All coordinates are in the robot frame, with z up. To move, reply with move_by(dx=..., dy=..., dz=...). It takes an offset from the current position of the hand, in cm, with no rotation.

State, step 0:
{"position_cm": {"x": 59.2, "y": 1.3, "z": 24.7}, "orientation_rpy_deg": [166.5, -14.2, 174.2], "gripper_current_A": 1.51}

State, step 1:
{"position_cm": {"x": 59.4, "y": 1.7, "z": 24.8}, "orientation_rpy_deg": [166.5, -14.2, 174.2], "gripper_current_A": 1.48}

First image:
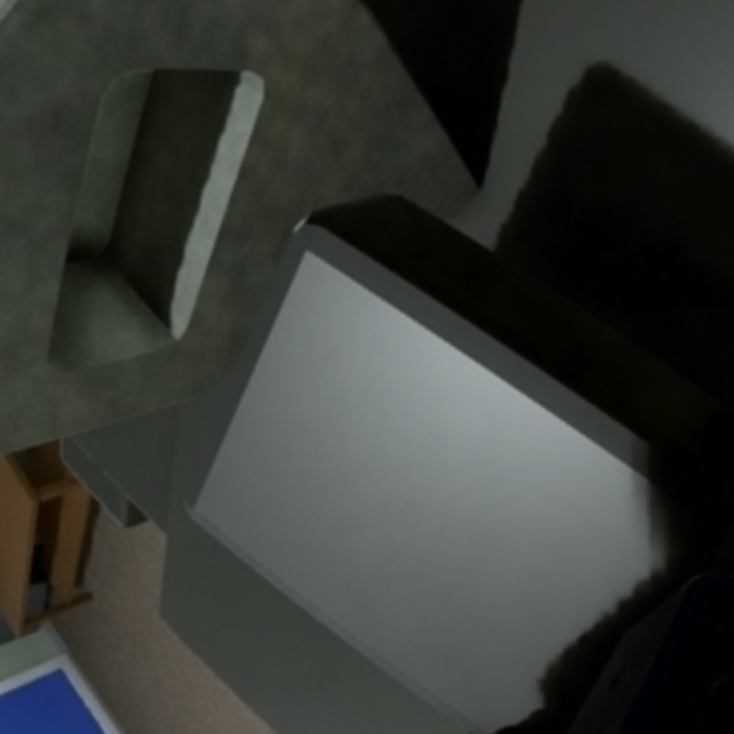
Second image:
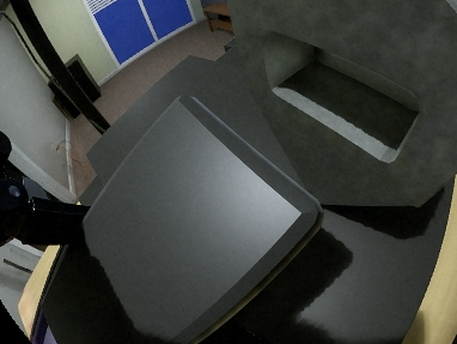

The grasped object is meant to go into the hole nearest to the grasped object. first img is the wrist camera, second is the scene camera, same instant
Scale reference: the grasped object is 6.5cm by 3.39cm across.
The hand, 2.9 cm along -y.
move_by(dx=0.0, dy=-2.9, dz=0.0)
